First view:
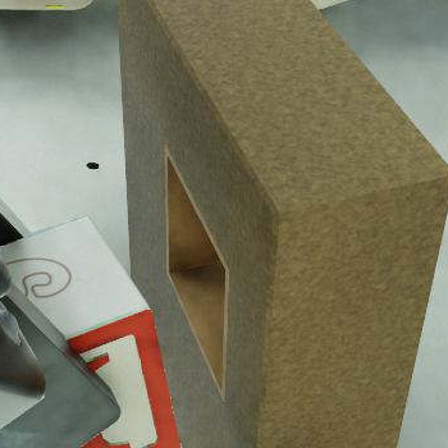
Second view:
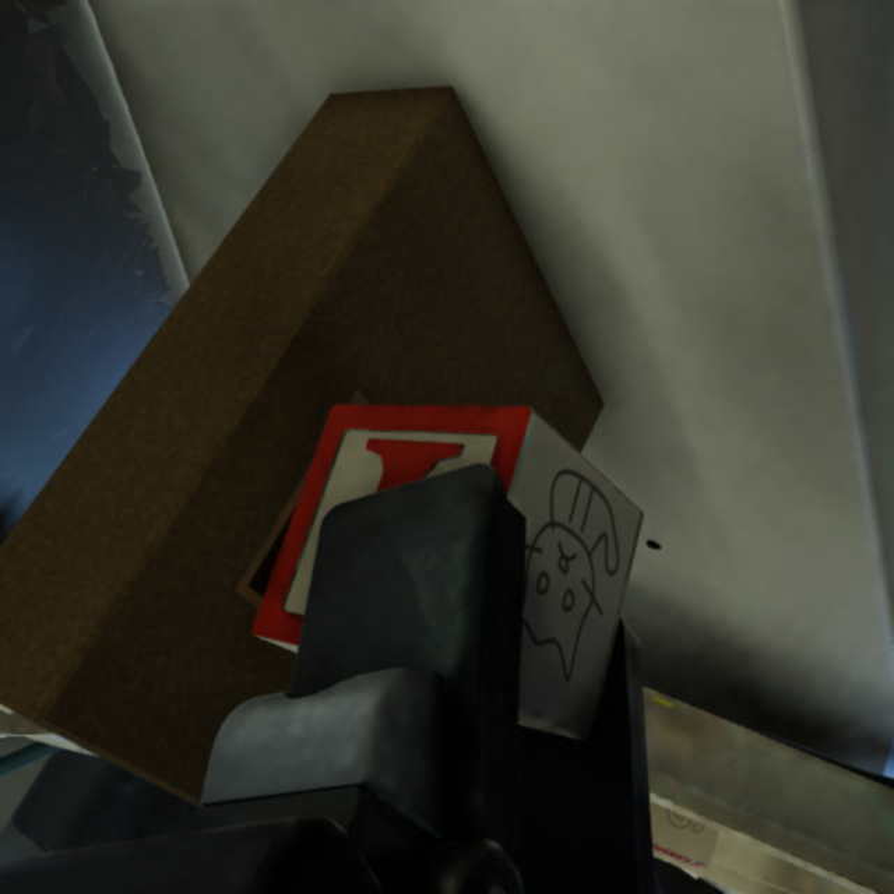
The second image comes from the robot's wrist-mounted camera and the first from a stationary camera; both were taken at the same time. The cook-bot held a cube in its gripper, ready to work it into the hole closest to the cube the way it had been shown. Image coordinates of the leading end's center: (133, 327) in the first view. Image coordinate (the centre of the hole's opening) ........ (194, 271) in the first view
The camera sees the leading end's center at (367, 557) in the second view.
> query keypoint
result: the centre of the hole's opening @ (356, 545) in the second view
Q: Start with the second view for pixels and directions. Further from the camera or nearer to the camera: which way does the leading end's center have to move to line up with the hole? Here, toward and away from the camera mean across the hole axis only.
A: further
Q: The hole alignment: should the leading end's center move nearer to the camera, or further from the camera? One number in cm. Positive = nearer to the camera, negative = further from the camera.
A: -1.67
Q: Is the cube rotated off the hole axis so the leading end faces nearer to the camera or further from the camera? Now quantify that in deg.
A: further, 4°
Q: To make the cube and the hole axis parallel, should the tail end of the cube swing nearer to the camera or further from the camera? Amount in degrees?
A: further, 4°
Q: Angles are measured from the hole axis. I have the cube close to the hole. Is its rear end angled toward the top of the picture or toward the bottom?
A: Top
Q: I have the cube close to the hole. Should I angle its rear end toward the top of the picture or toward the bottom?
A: Bottom
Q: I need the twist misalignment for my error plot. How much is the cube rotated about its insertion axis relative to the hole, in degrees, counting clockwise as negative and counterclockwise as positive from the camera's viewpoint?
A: 10°
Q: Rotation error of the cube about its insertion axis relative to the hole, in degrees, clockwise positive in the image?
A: -10
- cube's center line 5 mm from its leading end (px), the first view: (105, 337)
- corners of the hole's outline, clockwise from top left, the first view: (167, 154), (225, 270), (221, 391), (169, 273)
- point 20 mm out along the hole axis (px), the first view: (88, 296)
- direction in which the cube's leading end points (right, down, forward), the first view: [0.93, -0.32, 0.19]
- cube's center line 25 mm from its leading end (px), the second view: (529, 579)
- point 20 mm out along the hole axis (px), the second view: (463, 575)
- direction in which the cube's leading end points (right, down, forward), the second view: [-0.79, -0.03, 0.61]
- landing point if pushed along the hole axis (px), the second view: (282, 531)
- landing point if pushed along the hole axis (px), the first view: (223, 305)
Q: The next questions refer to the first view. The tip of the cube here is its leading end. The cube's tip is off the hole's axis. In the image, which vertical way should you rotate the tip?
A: Down
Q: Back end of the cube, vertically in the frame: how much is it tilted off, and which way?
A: 8°, down
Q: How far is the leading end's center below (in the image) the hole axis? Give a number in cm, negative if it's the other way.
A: 0.69
